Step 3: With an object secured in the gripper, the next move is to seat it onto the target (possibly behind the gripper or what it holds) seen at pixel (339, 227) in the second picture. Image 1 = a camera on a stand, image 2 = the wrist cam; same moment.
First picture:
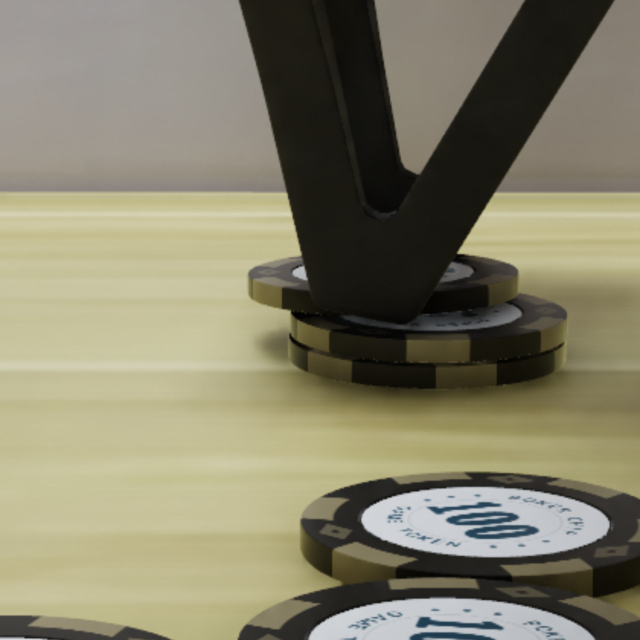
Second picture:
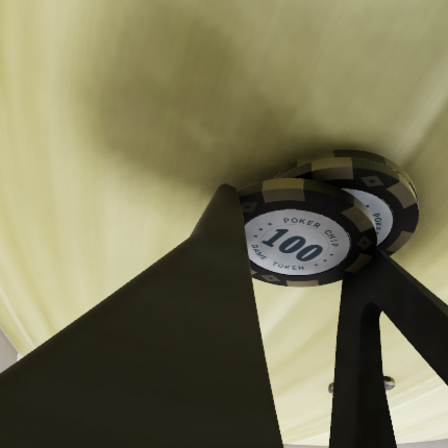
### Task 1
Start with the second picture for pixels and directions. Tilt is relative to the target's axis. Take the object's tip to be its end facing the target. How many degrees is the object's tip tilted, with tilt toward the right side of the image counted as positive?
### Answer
2°
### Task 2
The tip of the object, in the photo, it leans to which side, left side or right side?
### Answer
right
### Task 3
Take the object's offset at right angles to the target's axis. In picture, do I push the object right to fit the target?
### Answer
Yes
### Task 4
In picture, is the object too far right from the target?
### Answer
No
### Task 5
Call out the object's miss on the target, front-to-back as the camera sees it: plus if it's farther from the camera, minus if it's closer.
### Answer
+1.8 mm
